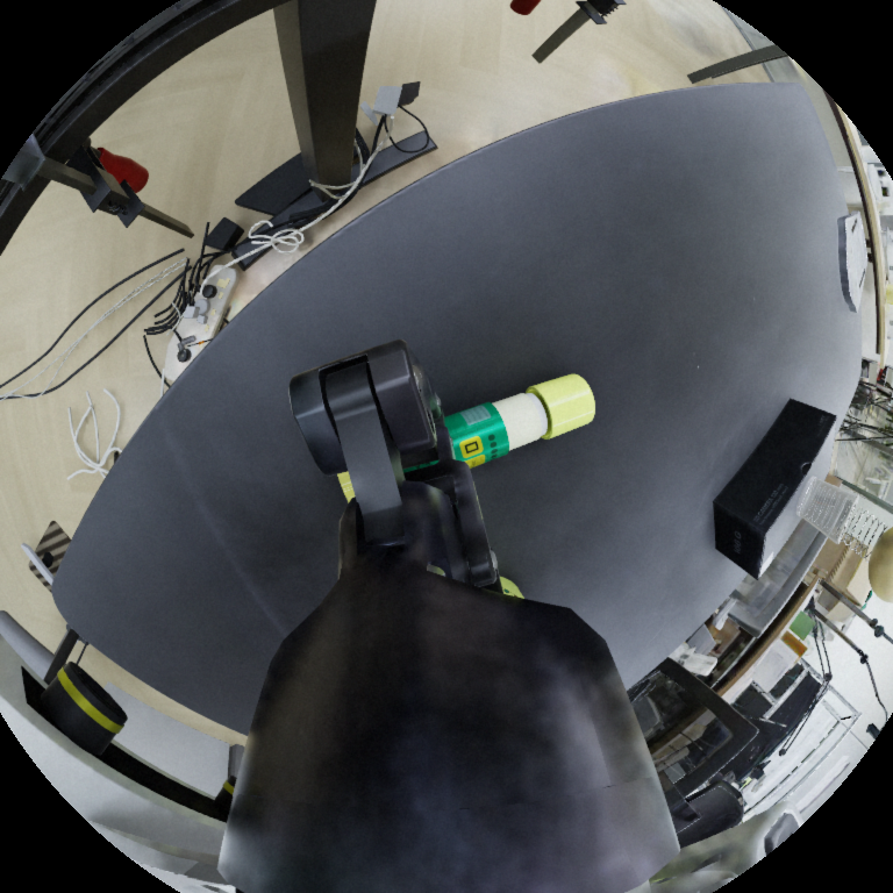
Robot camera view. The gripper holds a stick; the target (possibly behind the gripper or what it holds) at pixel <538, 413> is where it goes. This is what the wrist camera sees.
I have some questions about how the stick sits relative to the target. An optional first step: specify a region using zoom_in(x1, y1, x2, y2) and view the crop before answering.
zoom_in(450, 350, 580, 480)
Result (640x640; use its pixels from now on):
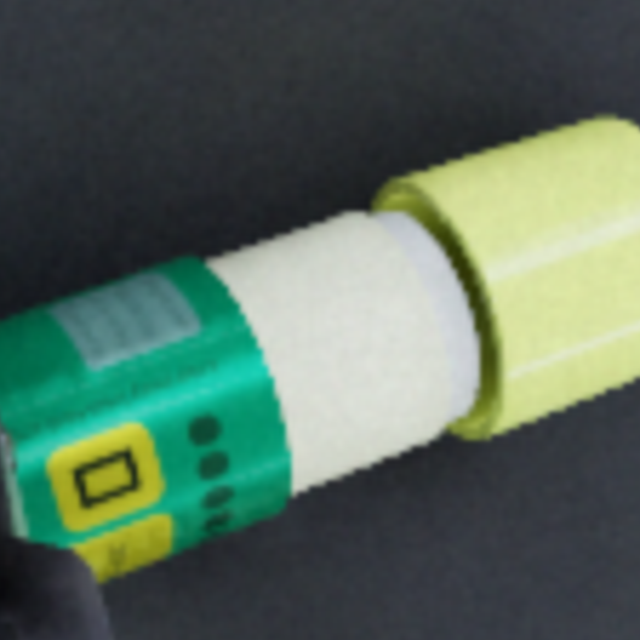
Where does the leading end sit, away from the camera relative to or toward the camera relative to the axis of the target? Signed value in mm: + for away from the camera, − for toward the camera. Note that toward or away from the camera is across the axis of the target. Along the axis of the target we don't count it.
2
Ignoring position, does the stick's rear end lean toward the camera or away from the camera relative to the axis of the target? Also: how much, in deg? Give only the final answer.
Toward, 1°
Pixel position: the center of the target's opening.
(432, 311)
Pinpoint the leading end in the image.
(424, 313)
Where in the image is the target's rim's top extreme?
(391, 195)
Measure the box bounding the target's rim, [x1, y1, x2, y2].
[373, 192, 497, 427]
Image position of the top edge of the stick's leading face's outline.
(386, 210)
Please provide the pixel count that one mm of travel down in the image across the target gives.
8.9
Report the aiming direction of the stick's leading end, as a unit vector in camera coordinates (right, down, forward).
[0.93, -0.34, 0.16]
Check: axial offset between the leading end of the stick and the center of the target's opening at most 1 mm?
Yes
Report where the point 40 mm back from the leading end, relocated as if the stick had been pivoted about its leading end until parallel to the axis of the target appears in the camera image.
(100, 427)
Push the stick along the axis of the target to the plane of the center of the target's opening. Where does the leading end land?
(427, 312)
